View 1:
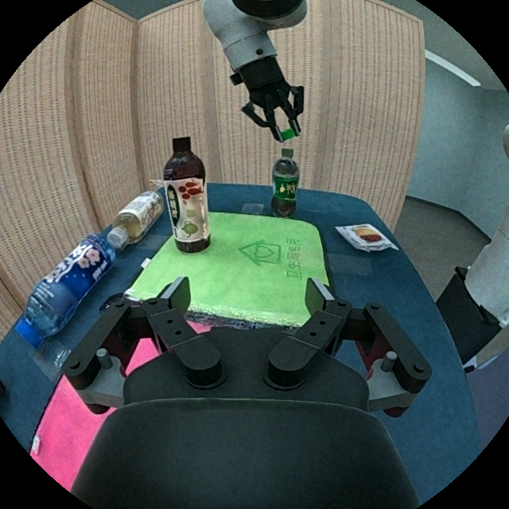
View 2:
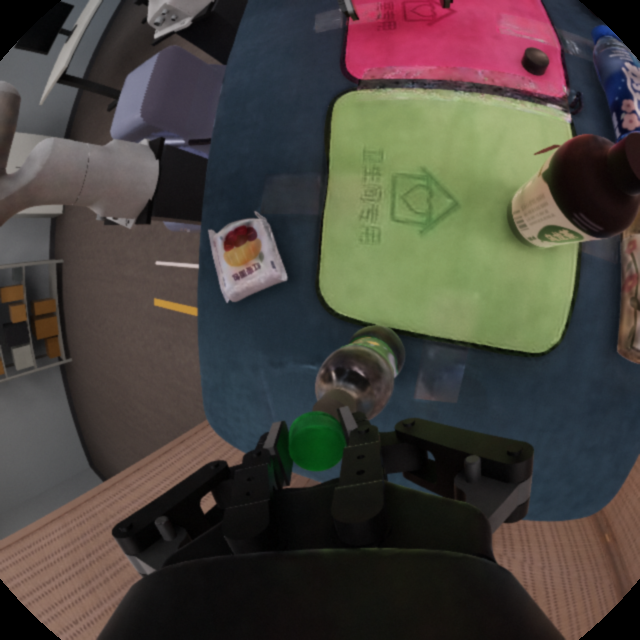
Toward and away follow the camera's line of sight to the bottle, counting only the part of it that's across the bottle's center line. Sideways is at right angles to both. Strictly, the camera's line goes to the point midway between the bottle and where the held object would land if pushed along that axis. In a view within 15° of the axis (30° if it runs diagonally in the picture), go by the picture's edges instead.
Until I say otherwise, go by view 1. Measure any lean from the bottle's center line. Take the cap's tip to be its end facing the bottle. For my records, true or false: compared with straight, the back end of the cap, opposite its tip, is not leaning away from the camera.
True
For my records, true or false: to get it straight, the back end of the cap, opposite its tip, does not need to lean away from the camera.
False
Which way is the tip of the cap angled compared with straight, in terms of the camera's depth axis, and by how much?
Away from the camera, 6°
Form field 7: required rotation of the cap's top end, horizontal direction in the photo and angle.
Right, 26°
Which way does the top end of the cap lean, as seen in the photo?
Left
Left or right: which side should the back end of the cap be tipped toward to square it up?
Right
